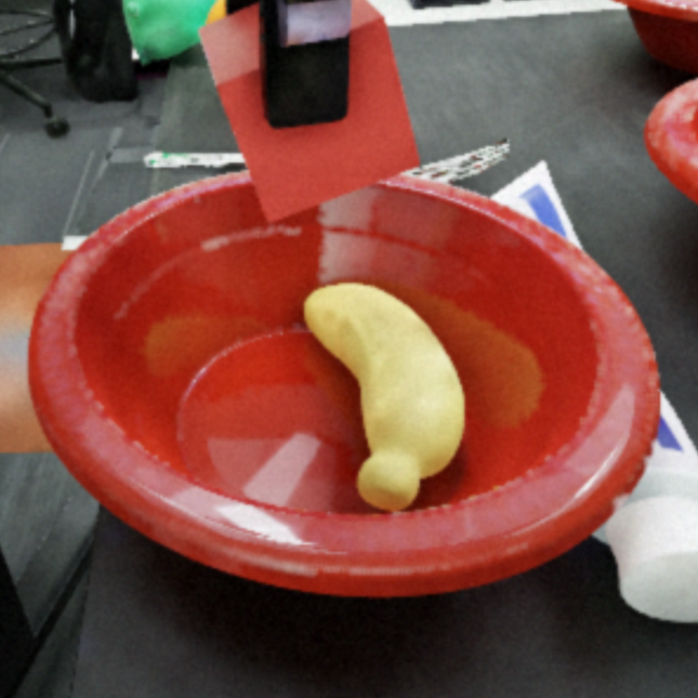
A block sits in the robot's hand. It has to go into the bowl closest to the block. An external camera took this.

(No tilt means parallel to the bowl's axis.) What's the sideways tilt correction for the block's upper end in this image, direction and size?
Right, 14°

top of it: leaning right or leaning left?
left

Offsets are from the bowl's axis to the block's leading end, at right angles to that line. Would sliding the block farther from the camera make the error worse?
Yes

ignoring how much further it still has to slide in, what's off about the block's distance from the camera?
it's too far

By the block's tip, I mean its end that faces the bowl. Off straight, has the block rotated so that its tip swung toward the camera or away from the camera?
Away from the camera

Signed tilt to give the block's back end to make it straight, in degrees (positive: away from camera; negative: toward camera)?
+4°

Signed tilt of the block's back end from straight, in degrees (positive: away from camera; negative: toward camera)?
-4°
